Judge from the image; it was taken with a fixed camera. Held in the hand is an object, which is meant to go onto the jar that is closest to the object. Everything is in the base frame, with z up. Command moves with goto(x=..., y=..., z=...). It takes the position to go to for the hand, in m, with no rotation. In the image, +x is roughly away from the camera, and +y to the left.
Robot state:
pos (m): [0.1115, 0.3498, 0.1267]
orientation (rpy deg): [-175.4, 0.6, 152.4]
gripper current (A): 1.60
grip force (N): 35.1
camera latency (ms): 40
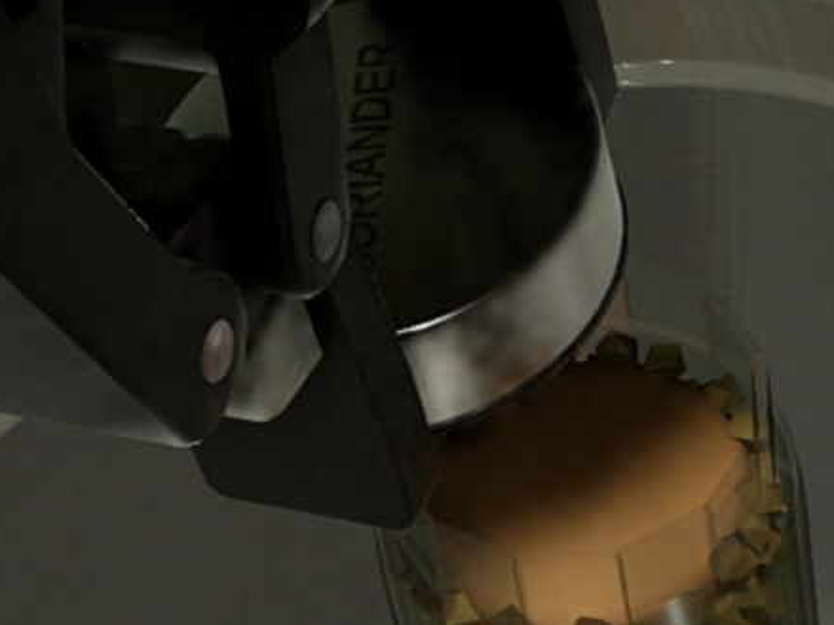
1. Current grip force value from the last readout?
35.1 N
